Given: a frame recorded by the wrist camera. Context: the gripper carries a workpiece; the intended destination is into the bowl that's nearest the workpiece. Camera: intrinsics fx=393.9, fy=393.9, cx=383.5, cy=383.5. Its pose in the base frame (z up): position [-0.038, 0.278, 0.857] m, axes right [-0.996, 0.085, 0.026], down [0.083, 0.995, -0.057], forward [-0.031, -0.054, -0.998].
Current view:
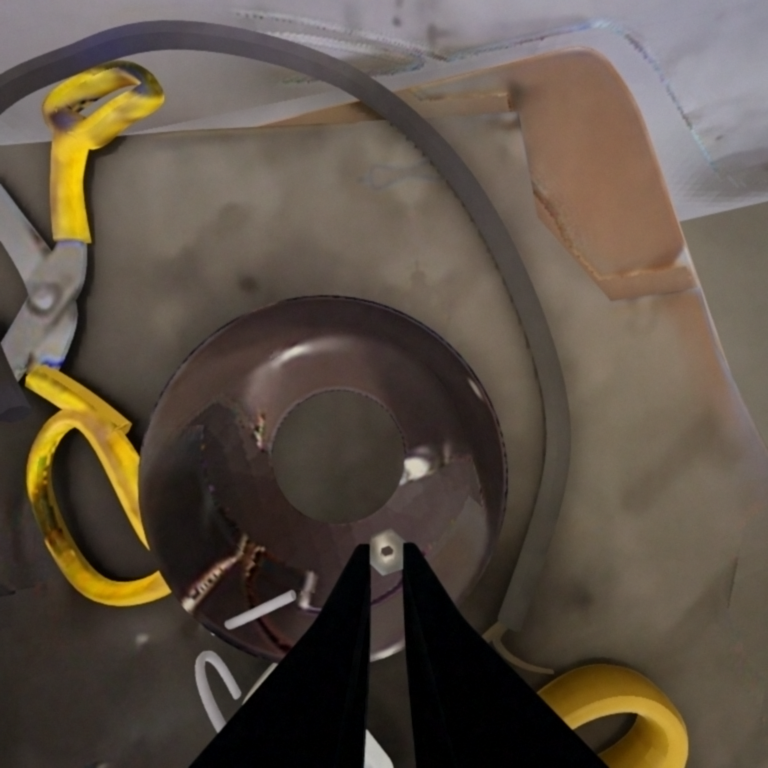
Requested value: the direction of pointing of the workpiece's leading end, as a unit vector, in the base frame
[0.00, 0.07, -1.00]

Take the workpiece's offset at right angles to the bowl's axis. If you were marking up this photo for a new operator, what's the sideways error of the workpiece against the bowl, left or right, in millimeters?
Right, 17.3 mm

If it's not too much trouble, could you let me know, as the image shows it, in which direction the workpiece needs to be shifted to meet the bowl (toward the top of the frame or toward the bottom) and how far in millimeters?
Toward the top of the frame, 17.8 mm

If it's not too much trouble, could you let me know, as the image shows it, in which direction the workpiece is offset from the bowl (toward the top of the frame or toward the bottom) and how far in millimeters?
Toward the bottom of the frame, 17.8 mm

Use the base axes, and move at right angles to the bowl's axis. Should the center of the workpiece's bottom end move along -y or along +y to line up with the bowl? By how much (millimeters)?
19.2 mm -y

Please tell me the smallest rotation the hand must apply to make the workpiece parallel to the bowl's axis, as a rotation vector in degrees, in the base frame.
[-4, 0, 0]

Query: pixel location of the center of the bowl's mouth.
(325, 477)

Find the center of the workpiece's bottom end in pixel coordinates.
(386, 548)

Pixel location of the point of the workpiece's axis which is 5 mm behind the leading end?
(387, 554)

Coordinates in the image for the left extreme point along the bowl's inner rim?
(139, 478)

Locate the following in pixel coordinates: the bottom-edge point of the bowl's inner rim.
(323, 666)

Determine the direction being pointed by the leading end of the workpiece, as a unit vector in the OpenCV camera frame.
[-0.02, 0.12, 0.99]

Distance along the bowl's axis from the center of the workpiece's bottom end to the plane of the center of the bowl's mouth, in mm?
Unclear from nearly end-on: probably 0 to 9 mm. A side view would help.

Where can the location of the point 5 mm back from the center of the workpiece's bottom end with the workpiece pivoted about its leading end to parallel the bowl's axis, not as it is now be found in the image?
(387, 555)

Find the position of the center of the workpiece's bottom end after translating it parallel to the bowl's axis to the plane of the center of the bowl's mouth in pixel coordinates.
(386, 541)

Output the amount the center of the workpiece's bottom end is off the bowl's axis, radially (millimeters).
24.8
